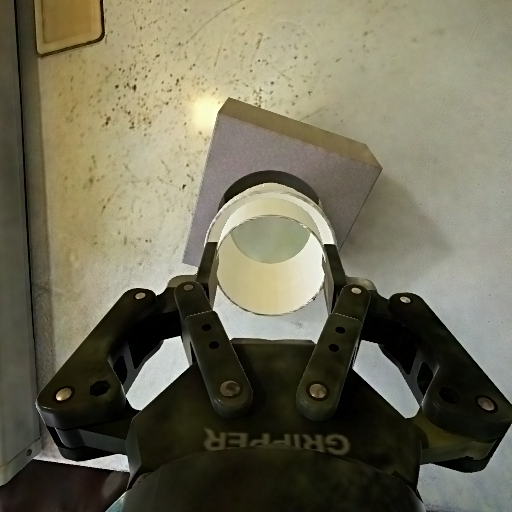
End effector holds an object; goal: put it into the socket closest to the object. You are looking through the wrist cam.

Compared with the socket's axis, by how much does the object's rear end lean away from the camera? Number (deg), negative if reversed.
-8
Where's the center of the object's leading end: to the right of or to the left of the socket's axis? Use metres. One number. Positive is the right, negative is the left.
0.0003
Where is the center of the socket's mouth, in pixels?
[270, 222]
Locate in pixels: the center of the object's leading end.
[270, 225]
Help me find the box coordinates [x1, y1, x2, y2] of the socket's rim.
[217, 170, 323, 266]
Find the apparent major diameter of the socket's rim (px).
107
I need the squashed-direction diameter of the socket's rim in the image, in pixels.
95
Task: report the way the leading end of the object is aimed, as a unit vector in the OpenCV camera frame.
[0.04, -0.42, 0.91]
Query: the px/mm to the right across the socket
1.5
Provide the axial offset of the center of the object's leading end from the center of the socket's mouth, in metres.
0.0047
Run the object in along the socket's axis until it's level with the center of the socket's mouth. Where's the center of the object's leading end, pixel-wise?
[270, 222]
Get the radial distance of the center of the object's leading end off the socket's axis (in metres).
0.0003
